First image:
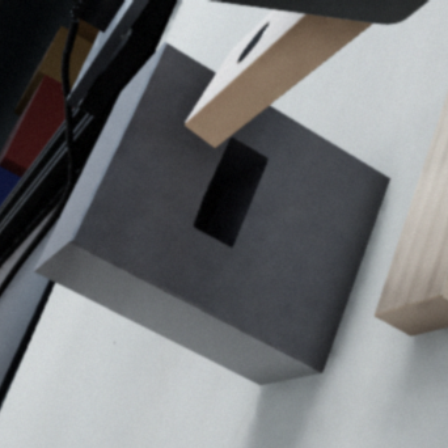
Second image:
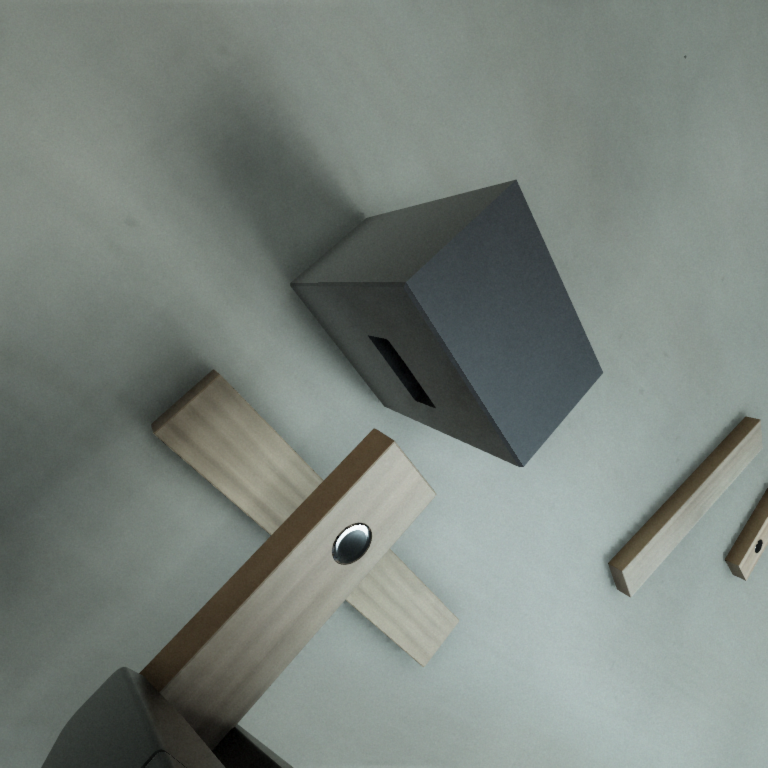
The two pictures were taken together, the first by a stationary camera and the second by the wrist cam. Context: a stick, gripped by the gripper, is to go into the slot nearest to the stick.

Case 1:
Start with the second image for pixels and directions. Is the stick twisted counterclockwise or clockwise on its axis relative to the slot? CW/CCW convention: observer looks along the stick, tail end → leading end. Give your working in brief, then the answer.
Across its leading end, its midline runs from [384, 432] to [427, 487]
Matched to the slot, that would run from [381, 430] to [430, 489]
So it's rolled about 8° clockwise
Final answer: Clockwise

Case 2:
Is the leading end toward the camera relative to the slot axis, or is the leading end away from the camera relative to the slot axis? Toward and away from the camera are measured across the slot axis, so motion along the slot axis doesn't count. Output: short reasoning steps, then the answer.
The second image: leading end at [407, 461], slot at [402, 372]
The first image: leading end at [223, 98], slot at [231, 191]
Let g be the gap along the axis, d the offset away from the second image's camera, and s the offset to the right in the second image
s ≈ 12.6 mm
In the second image it looks 11.1 mm out along the axis: 0.96 g + 0.29 d - 0.02 s = 11.1
In the first image it looks 7.3 mm out along the axis: 0.48 g + 0.78 d + 0.39 s = 7.3
Solving: g = 13.4 mm, d = -5.2 mm
Final answer: Toward

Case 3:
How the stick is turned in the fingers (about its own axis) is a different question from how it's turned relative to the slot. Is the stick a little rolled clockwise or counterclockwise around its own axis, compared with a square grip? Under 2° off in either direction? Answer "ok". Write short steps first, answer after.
Across its leading end, its midline runs from [384, 432] to [427, 487]
Square in the fingers, that would run from [381, 431] to [430, 489]
So it's rolled about 7° clockwise
Final answer: Clockwise

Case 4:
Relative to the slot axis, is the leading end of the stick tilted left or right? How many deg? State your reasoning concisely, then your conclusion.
Leading end at [407, 461]
50 mm back along its center line: [198, 690]
If it were straight, that would be at [194, 689]
The difference has a component of 4.0 px right
At about 6.34 px/mm, that's 4.0 / 6.34 = 0.6 mm
Its tail end leans asin(0.6 / 50) = 1° that way, so its leading end points left
Final answer: 1° left

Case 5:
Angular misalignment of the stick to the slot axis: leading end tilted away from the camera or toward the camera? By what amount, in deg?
1° toward

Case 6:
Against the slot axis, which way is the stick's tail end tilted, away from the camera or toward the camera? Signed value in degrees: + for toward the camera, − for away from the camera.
-1

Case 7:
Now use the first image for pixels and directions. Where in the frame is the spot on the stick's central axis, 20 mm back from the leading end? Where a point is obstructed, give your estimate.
[277, 50]

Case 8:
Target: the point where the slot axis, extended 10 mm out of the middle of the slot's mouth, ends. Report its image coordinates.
[254, 175]

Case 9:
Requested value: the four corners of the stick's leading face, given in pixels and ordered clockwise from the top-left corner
[231, 49], [261, 73], [214, 149], [182, 125]

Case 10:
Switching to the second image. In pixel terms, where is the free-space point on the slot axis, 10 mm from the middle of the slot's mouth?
[368, 406]

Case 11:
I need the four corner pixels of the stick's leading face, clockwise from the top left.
[374, 426], [395, 439], [438, 494], [416, 479]

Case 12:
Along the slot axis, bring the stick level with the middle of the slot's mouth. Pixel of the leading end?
[454, 410]

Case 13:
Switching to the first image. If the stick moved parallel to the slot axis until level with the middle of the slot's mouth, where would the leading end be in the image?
[193, 125]

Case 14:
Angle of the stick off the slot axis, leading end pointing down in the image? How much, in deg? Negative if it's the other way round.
1

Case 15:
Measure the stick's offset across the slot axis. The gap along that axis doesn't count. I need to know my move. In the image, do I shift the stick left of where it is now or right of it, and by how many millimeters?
Right of it, 7.6 mm

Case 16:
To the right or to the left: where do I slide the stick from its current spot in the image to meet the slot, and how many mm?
To the right, 7.6 mm
